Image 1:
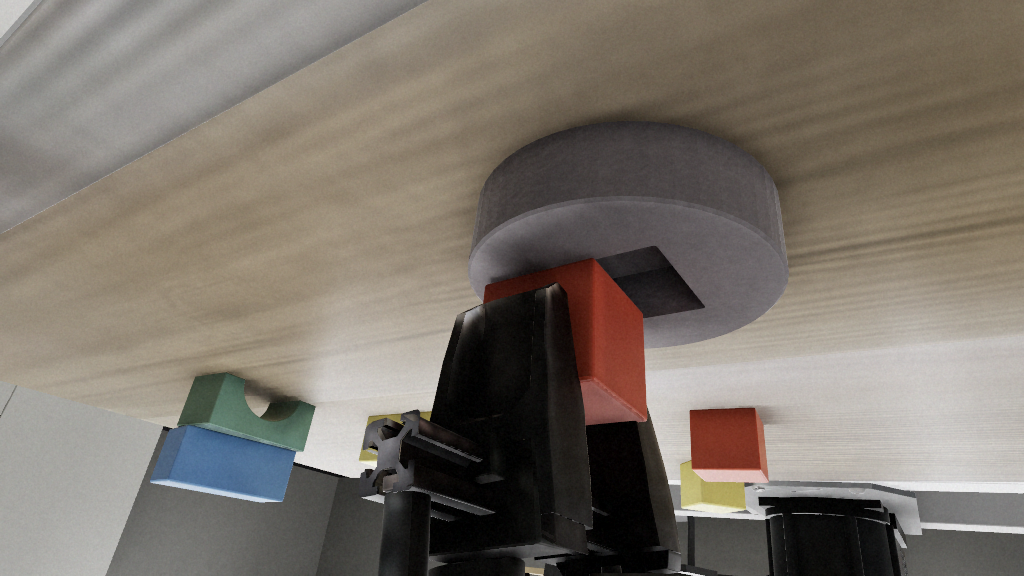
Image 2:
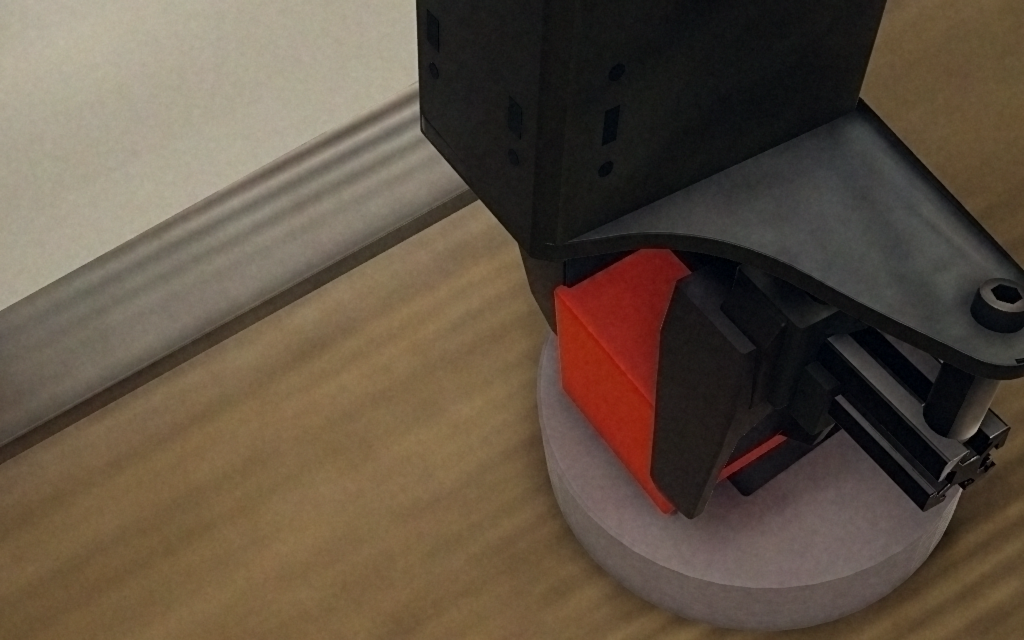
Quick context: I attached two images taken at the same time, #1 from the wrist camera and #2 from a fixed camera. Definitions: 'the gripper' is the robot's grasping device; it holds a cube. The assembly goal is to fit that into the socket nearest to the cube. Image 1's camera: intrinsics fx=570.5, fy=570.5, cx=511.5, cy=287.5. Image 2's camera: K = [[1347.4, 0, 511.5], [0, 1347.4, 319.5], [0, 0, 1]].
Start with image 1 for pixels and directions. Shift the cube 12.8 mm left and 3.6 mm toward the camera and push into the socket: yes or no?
No. That move goes the wrong way. Twist the cube 2 degrees counterclockwise, as seen from its tail end. Move the cube 12.8 mm right and 3.6 mm toward the camera. Then guide it straight in.

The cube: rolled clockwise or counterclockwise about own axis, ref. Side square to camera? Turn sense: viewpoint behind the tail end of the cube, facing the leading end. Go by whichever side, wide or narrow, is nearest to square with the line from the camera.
Counterclockwise
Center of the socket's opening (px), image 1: [619, 291]
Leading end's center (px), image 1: [565, 298]
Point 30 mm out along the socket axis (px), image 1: [616, 416]
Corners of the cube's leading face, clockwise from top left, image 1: [483, 283], [593, 255], [643, 312], [544, 331]
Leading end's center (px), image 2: [682, 406]
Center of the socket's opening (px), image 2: [755, 379]
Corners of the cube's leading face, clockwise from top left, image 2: [560, 387], [698, 306], [809, 426], [664, 517]
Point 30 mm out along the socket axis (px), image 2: [764, 274]
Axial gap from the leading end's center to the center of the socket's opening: 0.7 mm
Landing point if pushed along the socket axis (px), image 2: [682, 408]
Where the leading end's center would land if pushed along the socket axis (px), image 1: [565, 296]
